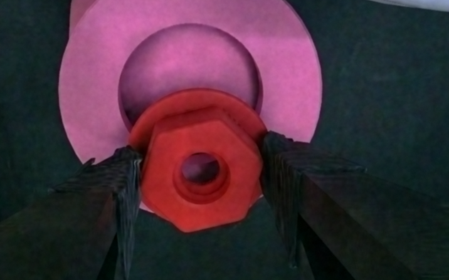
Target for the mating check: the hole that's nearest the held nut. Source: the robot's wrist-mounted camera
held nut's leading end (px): (199,157)
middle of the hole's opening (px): (190,95)
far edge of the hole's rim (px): (198,164)
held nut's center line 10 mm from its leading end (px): (200,173)
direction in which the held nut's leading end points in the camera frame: [-0.01, -0.26, 0.97]
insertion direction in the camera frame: [-0.01, -0.24, 0.97]

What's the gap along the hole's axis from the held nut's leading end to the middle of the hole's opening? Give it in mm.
Unclear when looking along the axis: probably 4 to 21 mm. A look from the side would help.
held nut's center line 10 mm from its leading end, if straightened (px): (200,171)
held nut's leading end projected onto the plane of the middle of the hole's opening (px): (197,147)

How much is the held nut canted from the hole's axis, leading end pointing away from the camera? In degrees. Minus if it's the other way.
-2

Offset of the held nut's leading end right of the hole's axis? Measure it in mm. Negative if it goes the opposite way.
0.3

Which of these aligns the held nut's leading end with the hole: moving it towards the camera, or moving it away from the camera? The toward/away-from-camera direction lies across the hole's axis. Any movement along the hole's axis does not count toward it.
towards

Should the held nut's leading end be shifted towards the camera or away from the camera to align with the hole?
towards
